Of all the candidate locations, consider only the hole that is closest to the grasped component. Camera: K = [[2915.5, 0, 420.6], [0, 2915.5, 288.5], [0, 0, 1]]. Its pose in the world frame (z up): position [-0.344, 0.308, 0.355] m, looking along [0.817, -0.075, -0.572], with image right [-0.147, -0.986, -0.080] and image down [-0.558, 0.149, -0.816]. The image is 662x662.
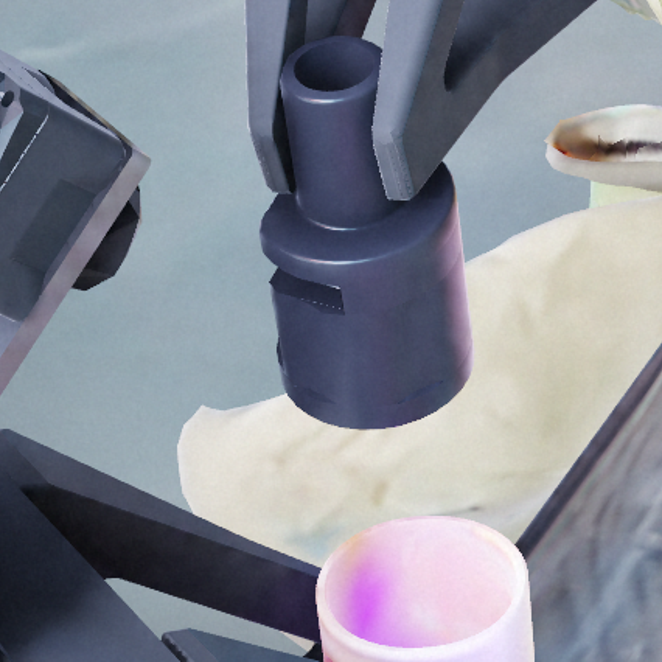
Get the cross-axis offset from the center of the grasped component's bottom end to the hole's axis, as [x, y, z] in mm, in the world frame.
[-8.2, -2.3, 0.0]

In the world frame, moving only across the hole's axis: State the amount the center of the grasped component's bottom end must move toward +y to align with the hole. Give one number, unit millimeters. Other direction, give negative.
-2

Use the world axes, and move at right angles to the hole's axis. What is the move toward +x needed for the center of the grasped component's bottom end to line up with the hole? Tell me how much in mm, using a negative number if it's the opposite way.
-8

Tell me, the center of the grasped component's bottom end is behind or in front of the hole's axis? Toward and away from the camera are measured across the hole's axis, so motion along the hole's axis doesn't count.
Behind

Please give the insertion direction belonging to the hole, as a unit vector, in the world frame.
[0.00, 0.00, -1.00]

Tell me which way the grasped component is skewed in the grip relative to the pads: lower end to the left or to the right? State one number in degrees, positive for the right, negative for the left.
0

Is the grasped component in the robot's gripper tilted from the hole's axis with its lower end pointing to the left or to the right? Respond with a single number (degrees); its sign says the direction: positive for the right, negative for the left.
+1

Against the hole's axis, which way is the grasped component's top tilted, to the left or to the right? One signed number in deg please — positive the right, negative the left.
-1

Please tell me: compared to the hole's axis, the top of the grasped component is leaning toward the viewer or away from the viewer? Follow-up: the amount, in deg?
6° toward

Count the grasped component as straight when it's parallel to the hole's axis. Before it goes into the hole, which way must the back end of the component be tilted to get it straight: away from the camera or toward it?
The back end must be tilted 6° away from the camera.

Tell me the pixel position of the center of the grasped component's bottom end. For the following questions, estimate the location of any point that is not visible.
[378, 366]

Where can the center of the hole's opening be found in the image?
[421, 582]

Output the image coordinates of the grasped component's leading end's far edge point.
[371, 302]

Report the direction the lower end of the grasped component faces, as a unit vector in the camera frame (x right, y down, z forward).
[0.10, 0.75, 0.66]

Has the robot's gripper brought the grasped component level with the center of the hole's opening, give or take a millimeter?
No

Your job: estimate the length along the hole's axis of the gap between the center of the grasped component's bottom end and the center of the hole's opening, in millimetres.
33

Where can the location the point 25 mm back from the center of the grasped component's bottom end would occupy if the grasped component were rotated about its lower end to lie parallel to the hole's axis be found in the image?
[361, 218]

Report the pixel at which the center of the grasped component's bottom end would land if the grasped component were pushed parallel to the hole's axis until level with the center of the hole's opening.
[398, 549]

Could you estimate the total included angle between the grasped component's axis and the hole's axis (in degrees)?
6
